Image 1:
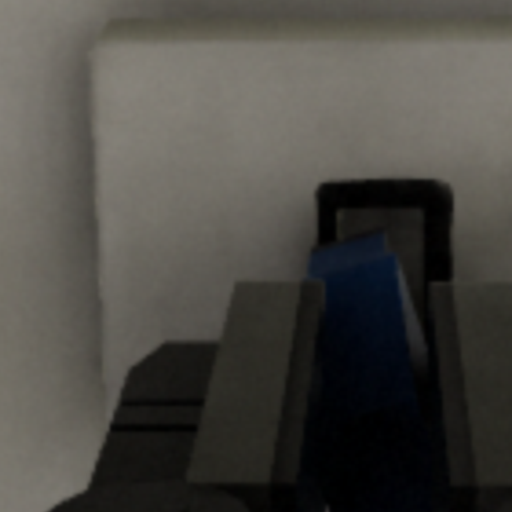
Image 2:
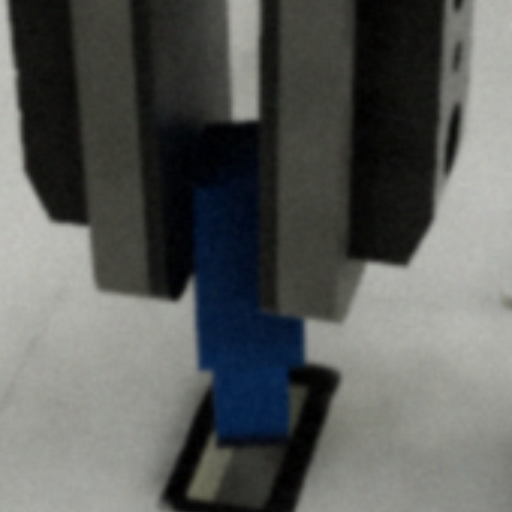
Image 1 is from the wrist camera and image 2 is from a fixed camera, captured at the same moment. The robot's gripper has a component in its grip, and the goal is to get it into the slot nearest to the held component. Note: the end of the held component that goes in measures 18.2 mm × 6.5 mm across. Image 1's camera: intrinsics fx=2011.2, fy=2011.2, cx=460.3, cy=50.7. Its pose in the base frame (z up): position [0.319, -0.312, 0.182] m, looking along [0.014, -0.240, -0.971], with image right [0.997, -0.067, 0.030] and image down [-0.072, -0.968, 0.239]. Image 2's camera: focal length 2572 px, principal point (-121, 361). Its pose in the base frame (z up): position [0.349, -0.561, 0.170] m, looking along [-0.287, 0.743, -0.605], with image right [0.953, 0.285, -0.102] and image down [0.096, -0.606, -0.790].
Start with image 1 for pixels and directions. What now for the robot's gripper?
Turn the component 16.7 degrees clockwise, as seen from its rear end. Then push it straight in.
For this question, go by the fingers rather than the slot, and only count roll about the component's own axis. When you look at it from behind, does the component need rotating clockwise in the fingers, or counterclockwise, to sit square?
clockwise
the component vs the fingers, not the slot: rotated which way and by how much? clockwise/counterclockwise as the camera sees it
counterclockwise, 17.4°
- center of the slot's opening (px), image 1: (381, 312)
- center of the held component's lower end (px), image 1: (378, 333)
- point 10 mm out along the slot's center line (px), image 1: (380, 355)
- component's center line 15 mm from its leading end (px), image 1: (378, 409)
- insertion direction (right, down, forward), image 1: [-0.03, -0.24, 0.97]
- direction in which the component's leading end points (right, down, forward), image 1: [-0.04, -0.27, 0.96]
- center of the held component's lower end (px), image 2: (247, 382)
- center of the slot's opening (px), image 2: (249, 437)
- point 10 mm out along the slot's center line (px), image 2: (247, 353)
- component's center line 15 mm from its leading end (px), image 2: (245, 252)
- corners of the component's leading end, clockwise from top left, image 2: (208, 322), (277, 319), (289, 445), (215, 448)
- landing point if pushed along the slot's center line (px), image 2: (248, 434)
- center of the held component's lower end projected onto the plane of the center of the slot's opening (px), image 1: (379, 306)
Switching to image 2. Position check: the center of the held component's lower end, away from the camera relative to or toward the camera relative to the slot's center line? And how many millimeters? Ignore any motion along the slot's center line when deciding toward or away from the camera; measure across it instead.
0.5 mm away
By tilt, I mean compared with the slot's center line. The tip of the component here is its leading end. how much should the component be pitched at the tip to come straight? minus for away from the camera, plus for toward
+1.6°
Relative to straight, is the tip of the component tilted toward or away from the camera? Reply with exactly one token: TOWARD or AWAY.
AWAY
